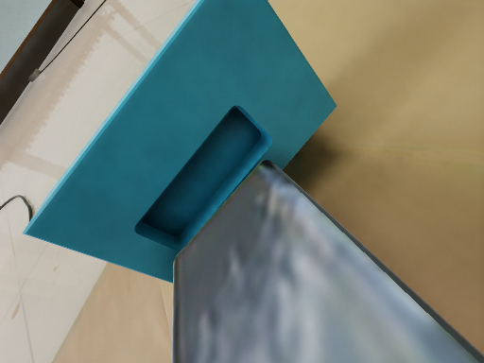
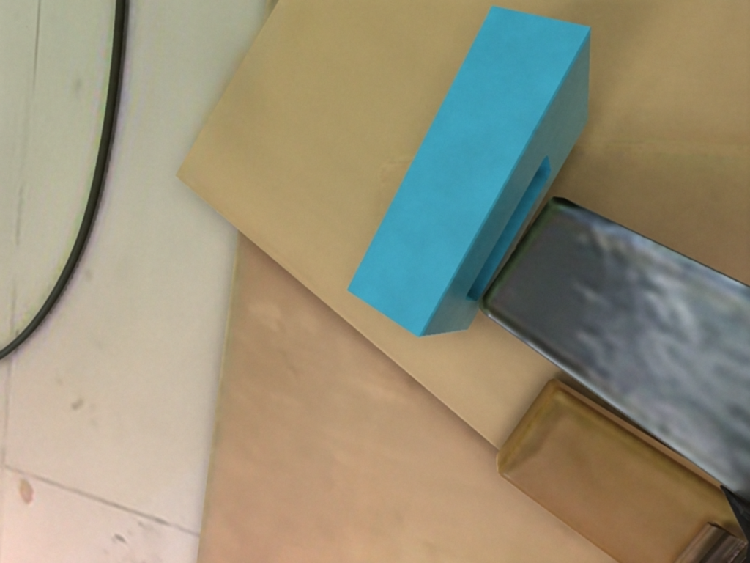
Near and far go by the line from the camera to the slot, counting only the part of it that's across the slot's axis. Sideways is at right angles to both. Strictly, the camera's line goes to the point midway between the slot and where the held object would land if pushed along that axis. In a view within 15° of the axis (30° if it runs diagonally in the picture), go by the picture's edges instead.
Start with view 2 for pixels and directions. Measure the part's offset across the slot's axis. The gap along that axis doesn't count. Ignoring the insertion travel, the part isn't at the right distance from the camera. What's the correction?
Bring it closer to the camera.
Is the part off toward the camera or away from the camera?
away from the camera
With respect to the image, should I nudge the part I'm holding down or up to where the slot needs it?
up
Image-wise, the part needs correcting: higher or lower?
Higher
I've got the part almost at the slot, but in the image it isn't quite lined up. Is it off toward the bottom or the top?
bottom
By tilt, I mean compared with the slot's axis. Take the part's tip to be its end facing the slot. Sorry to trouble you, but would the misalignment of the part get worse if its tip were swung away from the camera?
Yes
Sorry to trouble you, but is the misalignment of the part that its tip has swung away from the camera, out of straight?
Yes
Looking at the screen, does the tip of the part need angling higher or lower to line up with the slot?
Lower
